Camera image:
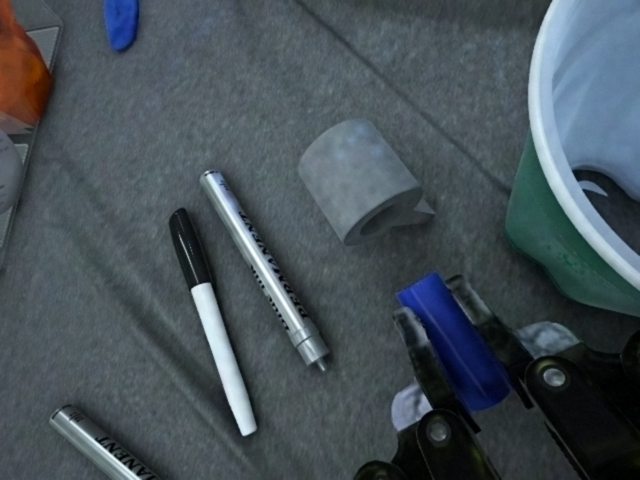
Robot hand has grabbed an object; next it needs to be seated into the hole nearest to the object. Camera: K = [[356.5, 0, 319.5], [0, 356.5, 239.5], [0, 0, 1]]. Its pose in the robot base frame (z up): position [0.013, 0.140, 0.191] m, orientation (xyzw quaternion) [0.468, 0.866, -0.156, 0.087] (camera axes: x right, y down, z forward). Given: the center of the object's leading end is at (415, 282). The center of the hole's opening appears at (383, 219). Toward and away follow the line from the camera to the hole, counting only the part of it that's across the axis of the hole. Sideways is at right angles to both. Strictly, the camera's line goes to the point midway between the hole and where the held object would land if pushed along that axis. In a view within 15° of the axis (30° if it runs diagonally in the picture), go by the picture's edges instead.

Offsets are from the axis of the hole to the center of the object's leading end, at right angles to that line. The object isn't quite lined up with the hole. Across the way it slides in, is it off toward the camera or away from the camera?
toward

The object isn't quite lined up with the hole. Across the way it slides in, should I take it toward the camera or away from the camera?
away

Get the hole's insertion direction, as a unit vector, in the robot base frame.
[-0.40, -0.92, 0.00]

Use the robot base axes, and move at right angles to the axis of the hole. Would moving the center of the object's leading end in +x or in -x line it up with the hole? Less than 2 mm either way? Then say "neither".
-x

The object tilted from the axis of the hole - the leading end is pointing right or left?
Right

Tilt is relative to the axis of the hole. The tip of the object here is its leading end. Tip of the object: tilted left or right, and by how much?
Right by 2°

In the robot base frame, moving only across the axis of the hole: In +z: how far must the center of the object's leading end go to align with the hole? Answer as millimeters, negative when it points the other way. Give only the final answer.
-6

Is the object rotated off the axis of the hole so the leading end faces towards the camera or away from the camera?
Towards

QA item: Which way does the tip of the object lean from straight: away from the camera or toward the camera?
The tip leans 6° toward the camera.

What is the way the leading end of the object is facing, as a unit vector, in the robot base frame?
[-0.43, -0.90, 0.10]

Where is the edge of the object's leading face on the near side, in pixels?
(415, 283)

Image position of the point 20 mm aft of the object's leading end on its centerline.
(447, 332)

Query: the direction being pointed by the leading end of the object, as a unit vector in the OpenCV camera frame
[-0.50, -0.84, 0.22]

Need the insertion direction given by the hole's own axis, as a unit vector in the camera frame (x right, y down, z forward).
[-0.50, -0.81, 0.32]

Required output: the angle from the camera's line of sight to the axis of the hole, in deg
74

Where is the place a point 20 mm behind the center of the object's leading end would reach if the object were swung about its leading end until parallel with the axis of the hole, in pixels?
(449, 332)

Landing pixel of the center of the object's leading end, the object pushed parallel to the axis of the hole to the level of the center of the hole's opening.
(372, 221)

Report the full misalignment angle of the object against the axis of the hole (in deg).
6

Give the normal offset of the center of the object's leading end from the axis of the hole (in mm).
7
